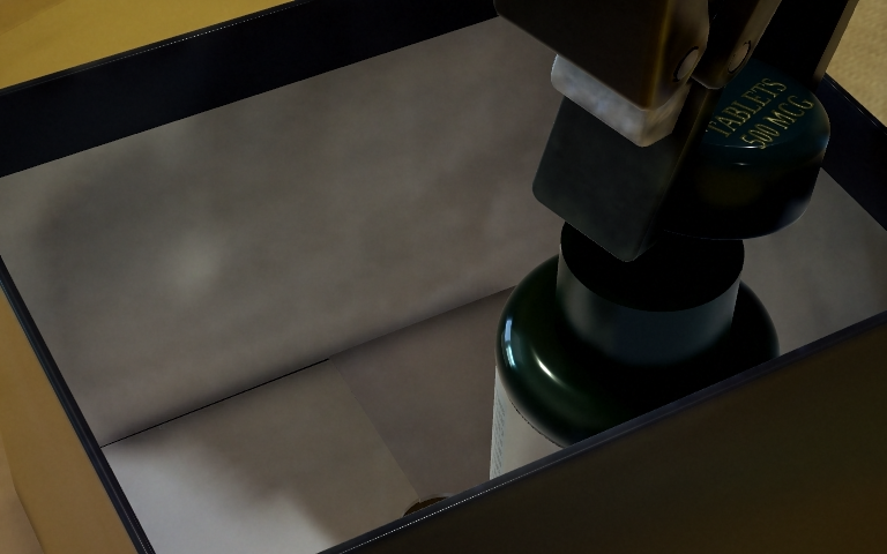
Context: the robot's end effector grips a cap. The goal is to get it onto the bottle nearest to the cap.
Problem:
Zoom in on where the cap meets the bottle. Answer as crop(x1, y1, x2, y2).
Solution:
crop(457, 20, 887, 450)
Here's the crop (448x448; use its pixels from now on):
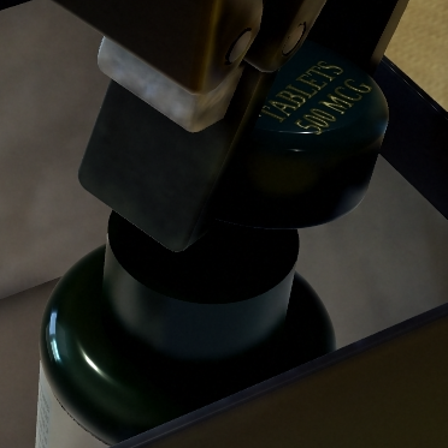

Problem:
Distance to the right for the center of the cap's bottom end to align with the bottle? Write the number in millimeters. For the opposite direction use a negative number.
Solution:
-5.2

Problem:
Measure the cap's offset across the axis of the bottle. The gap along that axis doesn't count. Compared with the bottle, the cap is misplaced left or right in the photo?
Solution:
Right

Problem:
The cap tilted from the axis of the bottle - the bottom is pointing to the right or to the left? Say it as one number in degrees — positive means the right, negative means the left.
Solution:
-4

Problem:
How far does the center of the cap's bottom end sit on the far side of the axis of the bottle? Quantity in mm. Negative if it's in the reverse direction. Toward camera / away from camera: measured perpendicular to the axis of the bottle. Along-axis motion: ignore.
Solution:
12.4

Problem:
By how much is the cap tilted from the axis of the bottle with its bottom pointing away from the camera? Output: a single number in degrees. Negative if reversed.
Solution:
-11
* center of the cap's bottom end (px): (247, 163)
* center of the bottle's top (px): (203, 234)
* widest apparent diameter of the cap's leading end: 243 px
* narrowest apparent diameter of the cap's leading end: 122 px
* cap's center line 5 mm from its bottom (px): (253, 137)
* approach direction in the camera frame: [-0.02, 0.70, 0.72]
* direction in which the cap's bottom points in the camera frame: [-0.12, 0.81, 0.58]
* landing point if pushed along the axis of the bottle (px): (243, 187)
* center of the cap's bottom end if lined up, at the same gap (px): (206, 210)
